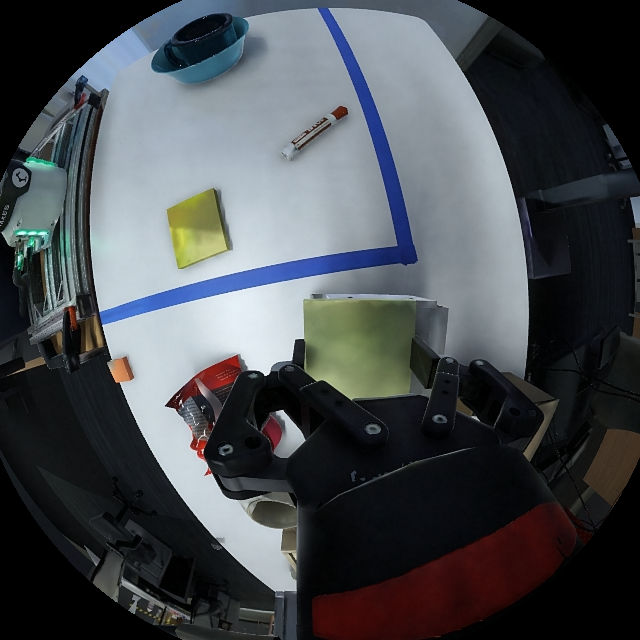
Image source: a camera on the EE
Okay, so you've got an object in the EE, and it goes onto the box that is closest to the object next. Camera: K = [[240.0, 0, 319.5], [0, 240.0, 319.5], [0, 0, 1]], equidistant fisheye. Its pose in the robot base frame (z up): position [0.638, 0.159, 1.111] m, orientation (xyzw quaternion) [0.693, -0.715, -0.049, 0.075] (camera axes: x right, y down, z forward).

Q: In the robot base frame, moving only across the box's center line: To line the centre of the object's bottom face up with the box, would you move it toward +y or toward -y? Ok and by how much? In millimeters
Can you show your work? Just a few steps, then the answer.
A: Move to the right ≈ 20.7 mm, along [-0.03, -1.00, 0.00]
Move toward the bottom of the picture ≈ 22.7 mm, along [-1.00, 0.03, 0.00]
y: 20.7 × -1.0 + 22.7 × 0.03 = -20.0 mm
=> -y, 20.0 mm
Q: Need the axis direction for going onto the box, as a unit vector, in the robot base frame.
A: [0.00, 0.00, -1.00]
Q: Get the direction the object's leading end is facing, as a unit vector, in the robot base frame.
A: [0.00, -0.01, -1.00]
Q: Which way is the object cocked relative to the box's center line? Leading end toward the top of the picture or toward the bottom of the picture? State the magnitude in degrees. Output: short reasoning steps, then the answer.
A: Leading end at [359, 351]
10 mm back along its center line: [361, 355]
If it were straight, that would be at [362, 355]
The difference has a component of 0.0 px toward the top of the picture
At about 1.4 px/mm, that's 0.0 / 1.4 = 0.0 mm
Its back end leans asin(0.0 / 10) = 0° that way
=> 0°
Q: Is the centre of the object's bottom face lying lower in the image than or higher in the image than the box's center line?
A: Higher
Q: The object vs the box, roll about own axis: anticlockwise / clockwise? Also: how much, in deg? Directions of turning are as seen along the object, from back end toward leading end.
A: Anticlockwise, 1°
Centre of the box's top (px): [382, 376]
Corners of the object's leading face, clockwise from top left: [303, 298], [412, 298], [404, 394], [306, 399]
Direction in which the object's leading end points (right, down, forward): [-0.03, -0.17, 0.98]
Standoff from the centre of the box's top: 4.5 mm
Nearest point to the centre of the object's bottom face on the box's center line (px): [384, 379]
